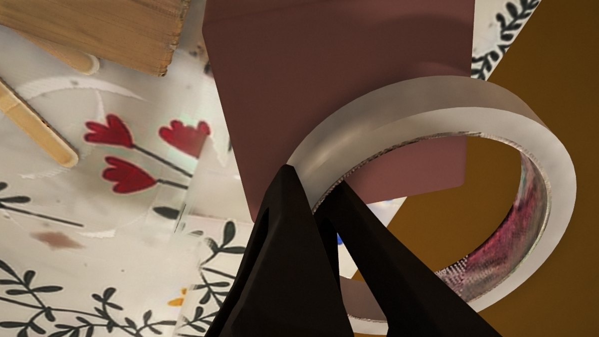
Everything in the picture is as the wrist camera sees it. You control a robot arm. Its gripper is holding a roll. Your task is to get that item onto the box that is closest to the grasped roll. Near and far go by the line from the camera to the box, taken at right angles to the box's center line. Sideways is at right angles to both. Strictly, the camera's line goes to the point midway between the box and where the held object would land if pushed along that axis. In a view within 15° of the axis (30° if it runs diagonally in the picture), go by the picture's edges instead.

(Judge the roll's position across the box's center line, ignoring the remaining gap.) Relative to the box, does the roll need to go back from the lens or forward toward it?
Forward toward the lens, 34 mm.
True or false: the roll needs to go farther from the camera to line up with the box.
False
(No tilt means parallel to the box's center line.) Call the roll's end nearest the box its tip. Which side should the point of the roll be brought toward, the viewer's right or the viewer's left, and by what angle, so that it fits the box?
The viewer's left, 4°
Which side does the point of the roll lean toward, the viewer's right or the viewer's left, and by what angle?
The viewer's right, 4°
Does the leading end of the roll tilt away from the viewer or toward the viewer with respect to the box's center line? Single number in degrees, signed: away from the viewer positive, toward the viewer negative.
-3
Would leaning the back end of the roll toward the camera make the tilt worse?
No
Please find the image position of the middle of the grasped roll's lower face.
x=408, y=205
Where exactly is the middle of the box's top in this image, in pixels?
x=351, y=118
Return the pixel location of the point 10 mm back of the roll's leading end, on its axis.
x=416, y=225
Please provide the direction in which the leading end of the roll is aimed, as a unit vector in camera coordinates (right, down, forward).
[-0.08, -0.62, 0.78]
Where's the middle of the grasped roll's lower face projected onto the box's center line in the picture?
x=360, y=137
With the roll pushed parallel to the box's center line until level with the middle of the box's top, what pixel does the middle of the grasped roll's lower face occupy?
x=397, y=184
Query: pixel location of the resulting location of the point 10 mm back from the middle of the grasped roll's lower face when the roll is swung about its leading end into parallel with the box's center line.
x=417, y=223
